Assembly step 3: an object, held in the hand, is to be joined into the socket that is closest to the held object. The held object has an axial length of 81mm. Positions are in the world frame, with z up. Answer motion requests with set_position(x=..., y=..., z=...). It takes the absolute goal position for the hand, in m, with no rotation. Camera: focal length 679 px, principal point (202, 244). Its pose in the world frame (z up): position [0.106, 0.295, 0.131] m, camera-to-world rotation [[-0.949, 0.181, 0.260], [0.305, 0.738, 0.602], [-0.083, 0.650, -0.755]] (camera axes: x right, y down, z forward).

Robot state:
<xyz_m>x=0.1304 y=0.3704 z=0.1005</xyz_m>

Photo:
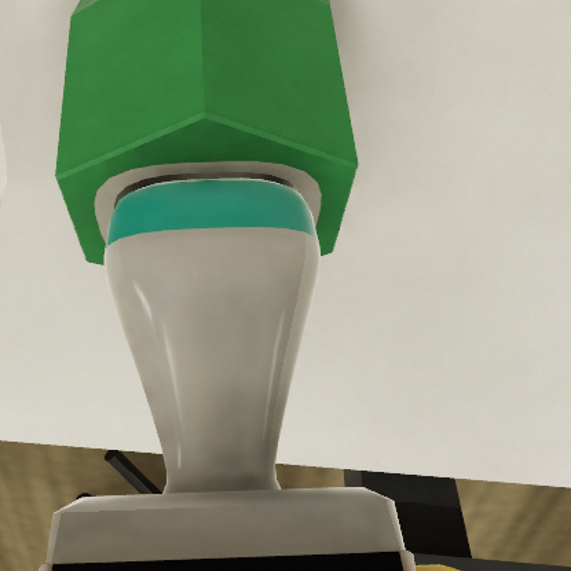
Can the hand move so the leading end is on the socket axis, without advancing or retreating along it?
set_position(x=0.1342, y=0.3815, z=0.0964)

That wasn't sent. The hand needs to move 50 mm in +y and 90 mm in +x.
set_position(x=0.2204, y=0.4204, z=0.1005)
